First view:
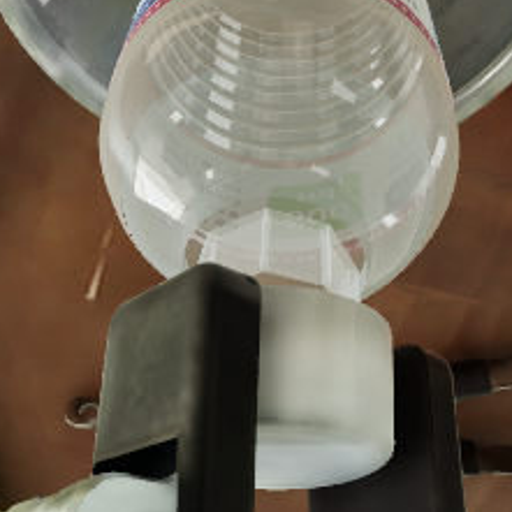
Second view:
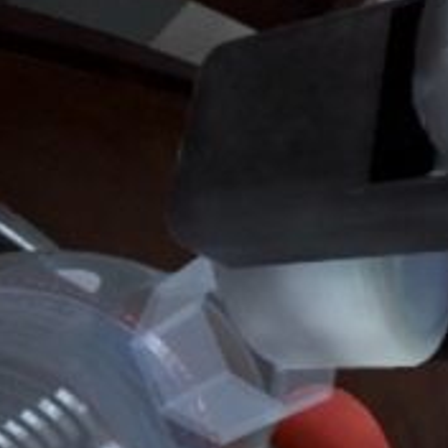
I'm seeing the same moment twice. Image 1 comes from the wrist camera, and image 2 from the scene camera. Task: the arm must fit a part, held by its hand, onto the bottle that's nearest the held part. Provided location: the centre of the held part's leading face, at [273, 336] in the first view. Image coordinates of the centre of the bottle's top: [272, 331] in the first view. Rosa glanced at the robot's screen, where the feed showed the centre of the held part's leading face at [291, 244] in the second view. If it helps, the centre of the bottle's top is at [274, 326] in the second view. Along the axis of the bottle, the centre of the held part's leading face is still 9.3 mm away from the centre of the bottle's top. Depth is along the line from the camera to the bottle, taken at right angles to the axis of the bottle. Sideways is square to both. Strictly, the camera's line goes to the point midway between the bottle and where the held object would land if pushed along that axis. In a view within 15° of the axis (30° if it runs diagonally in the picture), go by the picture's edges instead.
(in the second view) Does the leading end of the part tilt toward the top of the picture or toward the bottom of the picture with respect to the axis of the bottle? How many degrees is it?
23.3° up
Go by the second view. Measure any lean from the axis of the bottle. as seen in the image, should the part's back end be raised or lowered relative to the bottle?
it should be raised.
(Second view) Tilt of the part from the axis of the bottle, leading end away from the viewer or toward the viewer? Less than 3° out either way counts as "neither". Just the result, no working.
neither
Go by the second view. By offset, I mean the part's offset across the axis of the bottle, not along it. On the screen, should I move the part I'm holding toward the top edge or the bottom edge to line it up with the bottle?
bottom
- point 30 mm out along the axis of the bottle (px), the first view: [266, 498]
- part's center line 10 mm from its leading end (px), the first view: [272, 409]
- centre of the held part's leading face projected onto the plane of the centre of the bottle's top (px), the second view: [242, 276]
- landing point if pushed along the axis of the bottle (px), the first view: [274, 290]
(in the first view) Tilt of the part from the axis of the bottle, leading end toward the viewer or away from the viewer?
toward
